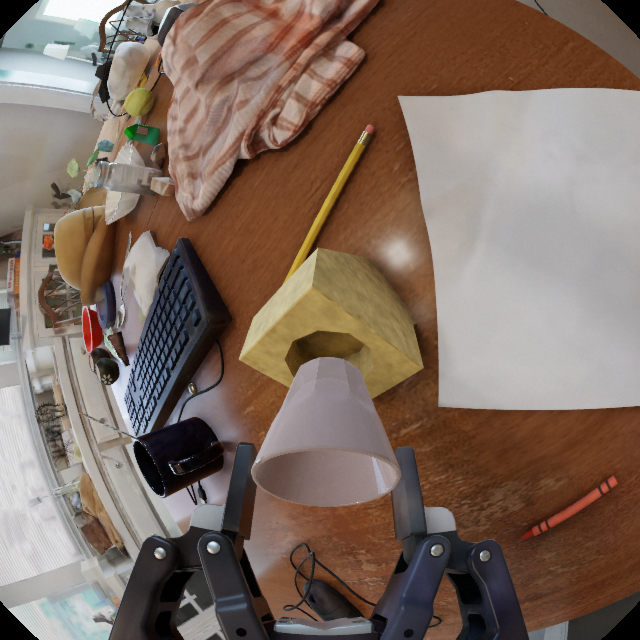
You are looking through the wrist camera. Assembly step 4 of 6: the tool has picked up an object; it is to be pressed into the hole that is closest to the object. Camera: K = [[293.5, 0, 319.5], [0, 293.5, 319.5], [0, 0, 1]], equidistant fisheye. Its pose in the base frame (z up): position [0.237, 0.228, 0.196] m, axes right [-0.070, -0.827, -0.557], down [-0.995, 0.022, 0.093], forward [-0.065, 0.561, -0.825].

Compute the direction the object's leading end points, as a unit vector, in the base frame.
[0.51, 0.42, -0.75]
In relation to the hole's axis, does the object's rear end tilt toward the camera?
Yes
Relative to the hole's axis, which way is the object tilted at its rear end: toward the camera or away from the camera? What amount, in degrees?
Toward, 5°
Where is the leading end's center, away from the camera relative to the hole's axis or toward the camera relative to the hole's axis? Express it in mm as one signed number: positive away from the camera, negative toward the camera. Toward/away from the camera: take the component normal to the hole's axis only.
2.0
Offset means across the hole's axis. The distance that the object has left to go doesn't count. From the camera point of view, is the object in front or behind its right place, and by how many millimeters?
Behind, 2.0 mm
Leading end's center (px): (328, 380)
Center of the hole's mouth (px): (329, 363)
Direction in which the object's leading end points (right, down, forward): [0.04, -0.57, 0.82]
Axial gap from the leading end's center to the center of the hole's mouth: 10.4 mm
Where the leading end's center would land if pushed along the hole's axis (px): (329, 365)
